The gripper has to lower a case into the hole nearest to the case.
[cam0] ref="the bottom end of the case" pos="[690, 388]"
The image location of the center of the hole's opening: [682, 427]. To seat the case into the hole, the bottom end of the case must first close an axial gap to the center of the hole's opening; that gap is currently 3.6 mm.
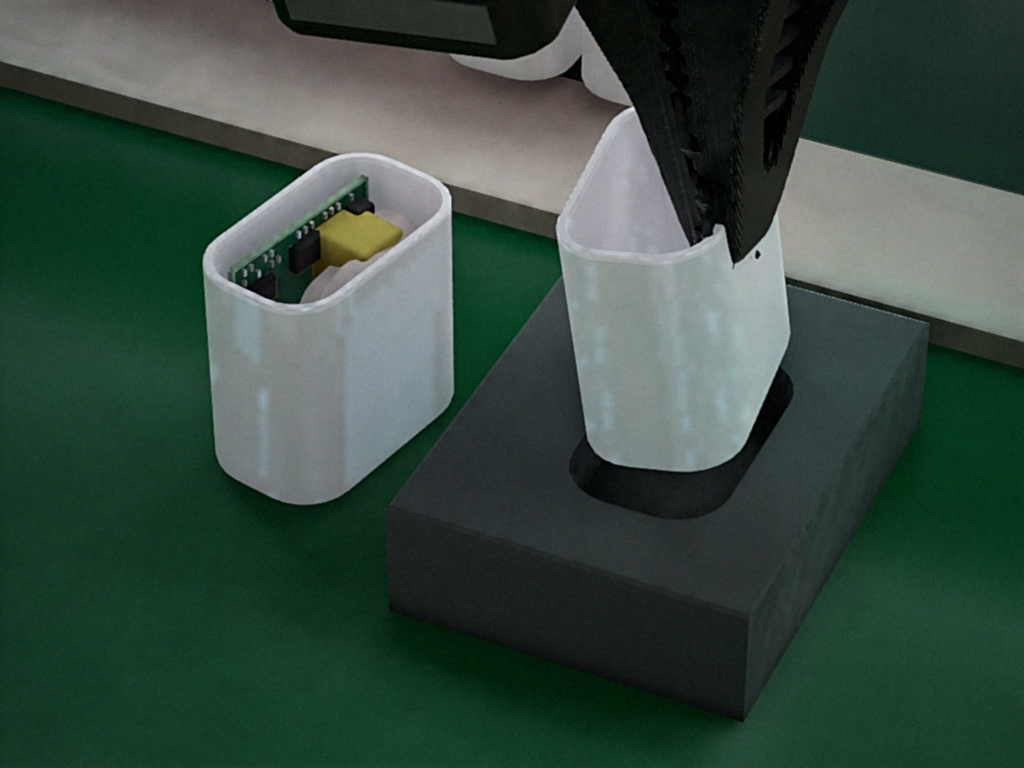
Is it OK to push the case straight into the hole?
No. Tilt the case's top 8° right, pivoting on its lower end. Twist it 7° clockwise, as seen from its top. Shift the case 1.0 mm left and 5.8 mm towards the camera. Then slide it straight in.
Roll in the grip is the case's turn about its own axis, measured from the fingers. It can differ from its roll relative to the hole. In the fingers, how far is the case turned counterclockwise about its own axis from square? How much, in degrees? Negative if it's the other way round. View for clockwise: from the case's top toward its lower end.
7
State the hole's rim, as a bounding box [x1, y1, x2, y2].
[570, 340, 792, 519]
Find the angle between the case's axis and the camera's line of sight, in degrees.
53°
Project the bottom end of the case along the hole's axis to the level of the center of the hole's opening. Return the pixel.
[689, 405]
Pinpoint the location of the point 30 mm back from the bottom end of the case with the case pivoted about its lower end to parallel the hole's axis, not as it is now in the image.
[696, 241]
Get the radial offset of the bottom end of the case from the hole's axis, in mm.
5.9 mm
